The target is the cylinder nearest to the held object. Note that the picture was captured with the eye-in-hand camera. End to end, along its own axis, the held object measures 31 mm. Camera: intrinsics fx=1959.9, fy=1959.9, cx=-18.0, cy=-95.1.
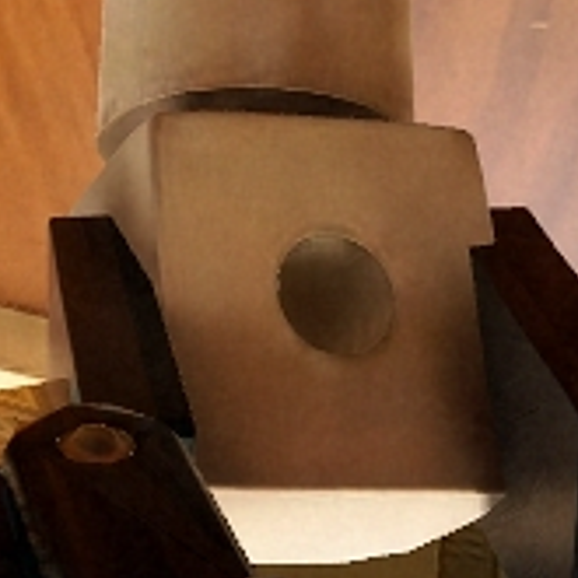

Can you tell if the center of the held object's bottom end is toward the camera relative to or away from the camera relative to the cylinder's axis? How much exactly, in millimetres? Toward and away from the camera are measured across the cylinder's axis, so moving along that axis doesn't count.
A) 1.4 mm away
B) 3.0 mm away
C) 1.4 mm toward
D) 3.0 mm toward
D

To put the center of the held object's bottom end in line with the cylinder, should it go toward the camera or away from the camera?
away

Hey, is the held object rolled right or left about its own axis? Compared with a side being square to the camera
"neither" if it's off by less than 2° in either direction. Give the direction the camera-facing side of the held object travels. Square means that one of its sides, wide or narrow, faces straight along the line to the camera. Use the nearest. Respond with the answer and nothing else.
right

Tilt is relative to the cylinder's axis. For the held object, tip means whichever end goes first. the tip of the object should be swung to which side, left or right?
right

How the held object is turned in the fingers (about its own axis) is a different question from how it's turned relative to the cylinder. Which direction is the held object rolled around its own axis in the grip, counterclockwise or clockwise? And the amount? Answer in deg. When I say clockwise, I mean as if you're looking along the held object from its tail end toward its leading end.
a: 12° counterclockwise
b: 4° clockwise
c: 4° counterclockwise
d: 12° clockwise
d

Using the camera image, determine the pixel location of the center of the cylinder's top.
(254, 153)

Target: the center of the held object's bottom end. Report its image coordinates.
(254, 176)

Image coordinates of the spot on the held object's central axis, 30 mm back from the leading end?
(290, 527)

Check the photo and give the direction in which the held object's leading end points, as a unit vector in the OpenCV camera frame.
[-0.03, -0.88, 0.48]

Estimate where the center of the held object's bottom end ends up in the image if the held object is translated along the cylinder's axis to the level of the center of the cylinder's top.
(254, 140)
